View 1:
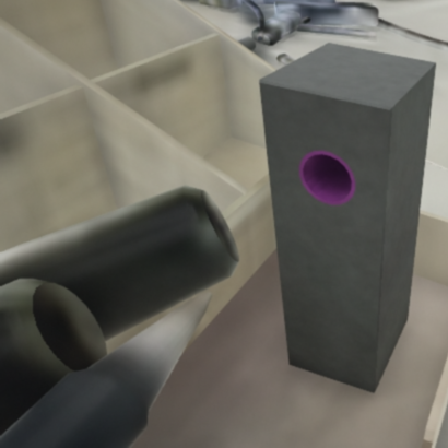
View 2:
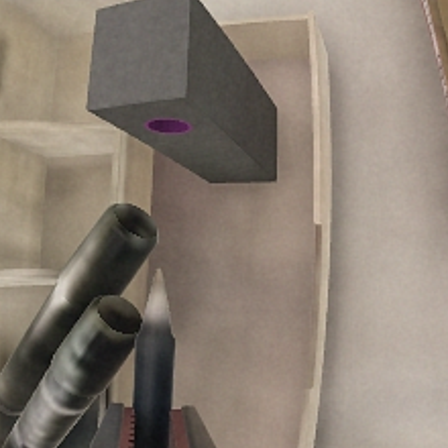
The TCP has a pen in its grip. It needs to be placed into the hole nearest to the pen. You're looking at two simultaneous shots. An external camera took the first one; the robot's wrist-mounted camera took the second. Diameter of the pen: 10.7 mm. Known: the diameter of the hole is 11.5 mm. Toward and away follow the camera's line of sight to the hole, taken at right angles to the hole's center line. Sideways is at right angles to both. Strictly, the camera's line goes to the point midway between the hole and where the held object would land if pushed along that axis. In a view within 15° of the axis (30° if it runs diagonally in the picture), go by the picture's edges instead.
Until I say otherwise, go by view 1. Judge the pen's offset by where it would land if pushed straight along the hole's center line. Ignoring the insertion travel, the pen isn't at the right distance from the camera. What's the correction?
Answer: Move it farther from the camera.
